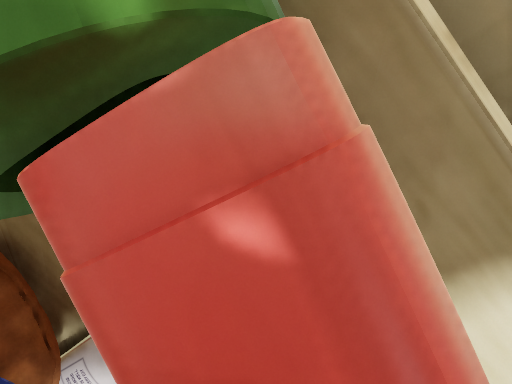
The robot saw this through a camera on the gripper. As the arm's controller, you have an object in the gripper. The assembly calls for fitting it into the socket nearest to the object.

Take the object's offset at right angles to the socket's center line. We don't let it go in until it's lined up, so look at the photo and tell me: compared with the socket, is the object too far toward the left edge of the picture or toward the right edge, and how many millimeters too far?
Toward the right edge, 9.0 mm
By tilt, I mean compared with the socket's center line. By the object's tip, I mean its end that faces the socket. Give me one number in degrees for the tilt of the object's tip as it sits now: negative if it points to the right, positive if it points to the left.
+5°
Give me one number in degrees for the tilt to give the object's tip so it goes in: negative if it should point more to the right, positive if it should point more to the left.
-5°
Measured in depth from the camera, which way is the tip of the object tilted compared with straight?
Toward the camera
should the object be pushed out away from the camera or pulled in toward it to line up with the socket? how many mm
pushed out away from the camera, 38.1 mm
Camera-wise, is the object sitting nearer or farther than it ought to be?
nearer
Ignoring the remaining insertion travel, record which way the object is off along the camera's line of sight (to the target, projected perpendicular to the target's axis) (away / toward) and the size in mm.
Toward, 38.1 mm
